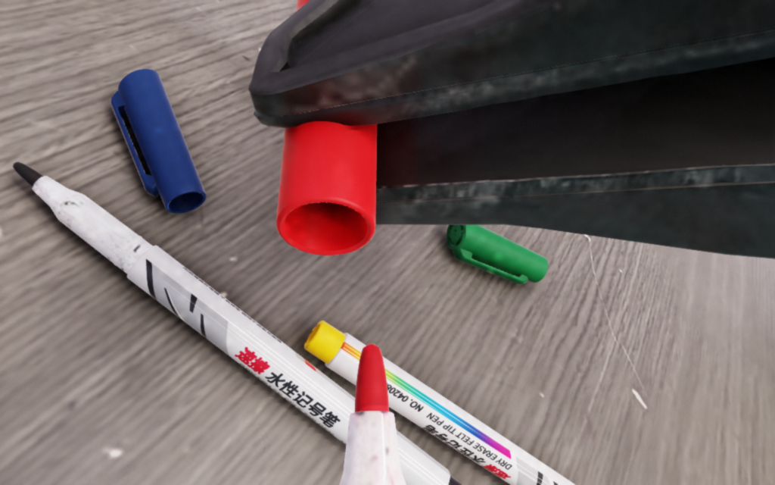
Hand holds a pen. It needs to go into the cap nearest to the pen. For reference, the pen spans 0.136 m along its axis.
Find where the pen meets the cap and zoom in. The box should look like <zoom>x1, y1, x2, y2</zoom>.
<zoom>150, 85, 550, 485</zoom>
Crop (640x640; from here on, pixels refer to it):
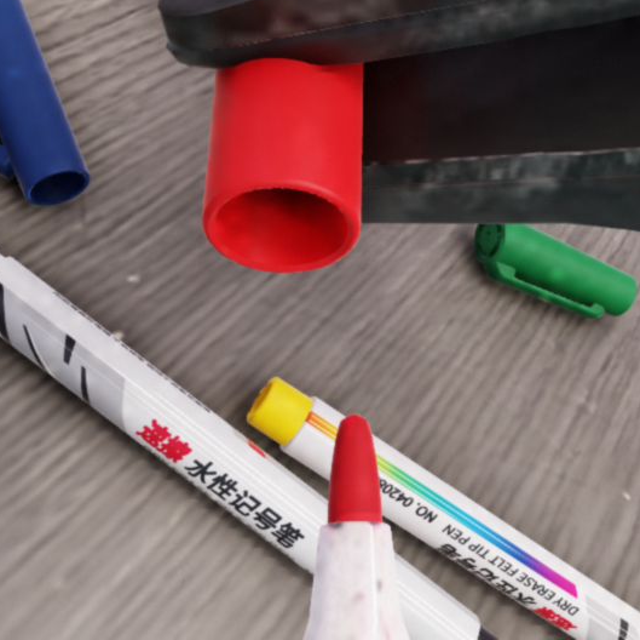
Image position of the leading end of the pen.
[353, 414]
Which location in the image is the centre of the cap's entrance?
[281, 232]
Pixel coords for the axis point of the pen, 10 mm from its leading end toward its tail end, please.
[355, 575]
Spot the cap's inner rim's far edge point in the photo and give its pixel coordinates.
[282, 268]
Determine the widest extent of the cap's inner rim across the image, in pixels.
134 px
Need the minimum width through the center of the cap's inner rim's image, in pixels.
77 px
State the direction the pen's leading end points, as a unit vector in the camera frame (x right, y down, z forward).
[-0.02, -0.92, 0.40]
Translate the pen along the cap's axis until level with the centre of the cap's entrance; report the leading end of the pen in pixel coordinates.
[353, 274]
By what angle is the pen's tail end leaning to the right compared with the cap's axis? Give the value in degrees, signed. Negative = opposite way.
1
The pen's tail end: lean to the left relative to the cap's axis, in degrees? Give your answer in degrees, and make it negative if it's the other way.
-1
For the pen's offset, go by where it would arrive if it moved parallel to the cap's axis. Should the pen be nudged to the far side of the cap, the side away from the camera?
No
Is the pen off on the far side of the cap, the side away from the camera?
Yes
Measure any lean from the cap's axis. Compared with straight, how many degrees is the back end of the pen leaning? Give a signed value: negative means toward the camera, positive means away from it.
+11°
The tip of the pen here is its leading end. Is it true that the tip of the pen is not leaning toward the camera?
No
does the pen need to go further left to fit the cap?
yes
